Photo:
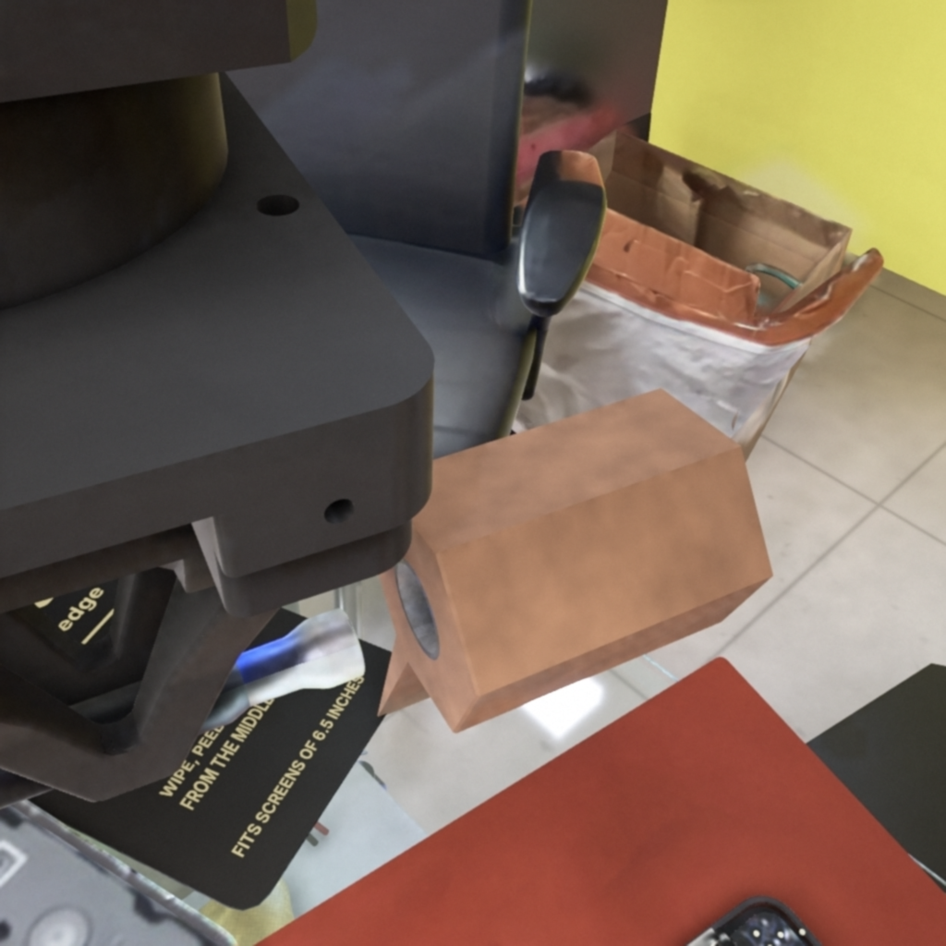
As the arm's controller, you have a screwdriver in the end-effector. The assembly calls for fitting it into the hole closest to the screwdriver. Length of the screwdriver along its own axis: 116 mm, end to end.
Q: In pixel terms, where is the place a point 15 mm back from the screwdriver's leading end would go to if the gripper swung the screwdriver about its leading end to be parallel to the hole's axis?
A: (268, 672)
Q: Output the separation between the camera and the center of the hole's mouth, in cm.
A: 18.1 cm
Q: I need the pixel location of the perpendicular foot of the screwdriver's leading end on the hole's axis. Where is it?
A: (350, 632)
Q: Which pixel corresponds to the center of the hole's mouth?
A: (416, 608)
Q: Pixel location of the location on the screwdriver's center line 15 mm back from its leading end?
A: (268, 671)
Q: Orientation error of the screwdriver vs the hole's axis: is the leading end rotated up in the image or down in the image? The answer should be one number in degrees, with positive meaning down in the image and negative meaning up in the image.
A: 0
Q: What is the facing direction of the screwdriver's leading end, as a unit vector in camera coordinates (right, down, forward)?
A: [0.89, -0.29, 0.34]
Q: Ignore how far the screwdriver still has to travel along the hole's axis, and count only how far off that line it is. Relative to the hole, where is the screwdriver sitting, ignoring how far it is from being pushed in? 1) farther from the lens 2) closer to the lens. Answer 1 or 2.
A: 1
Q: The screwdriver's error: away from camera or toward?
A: Away from the camera.
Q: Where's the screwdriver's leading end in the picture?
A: (352, 641)
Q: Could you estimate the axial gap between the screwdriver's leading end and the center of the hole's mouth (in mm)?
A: 12.4 mm
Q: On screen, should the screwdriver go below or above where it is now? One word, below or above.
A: above
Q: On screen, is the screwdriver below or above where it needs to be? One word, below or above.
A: below
